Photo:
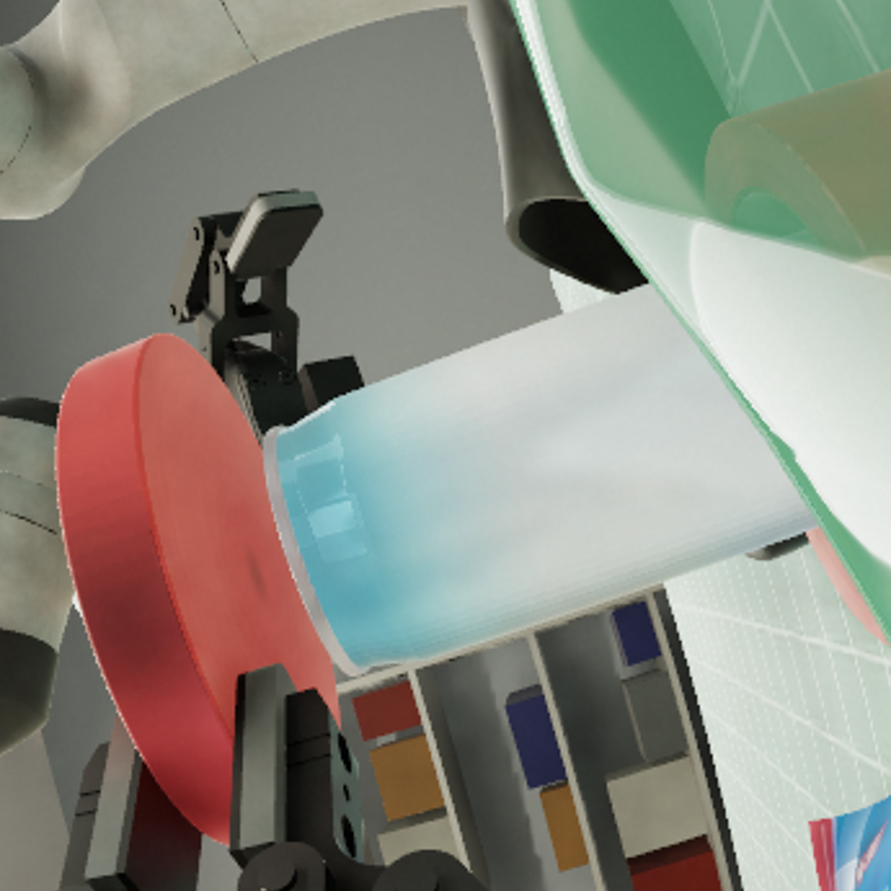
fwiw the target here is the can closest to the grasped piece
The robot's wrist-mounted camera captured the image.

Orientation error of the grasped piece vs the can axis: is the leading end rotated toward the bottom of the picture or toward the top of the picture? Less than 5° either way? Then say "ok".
ok

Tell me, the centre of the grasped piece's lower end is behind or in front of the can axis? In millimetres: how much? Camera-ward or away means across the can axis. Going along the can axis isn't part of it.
Hard to tell from this view: somewhere between 10.0 mm in front and 1.0 mm behind. I'd look again from closer, or from another side.
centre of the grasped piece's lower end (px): (256, 575)
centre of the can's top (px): (314, 551)
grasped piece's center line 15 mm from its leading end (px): (184, 598)
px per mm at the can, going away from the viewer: 1.1
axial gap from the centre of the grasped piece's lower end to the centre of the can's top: 10.9 mm
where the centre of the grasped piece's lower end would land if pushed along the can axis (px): (310, 556)
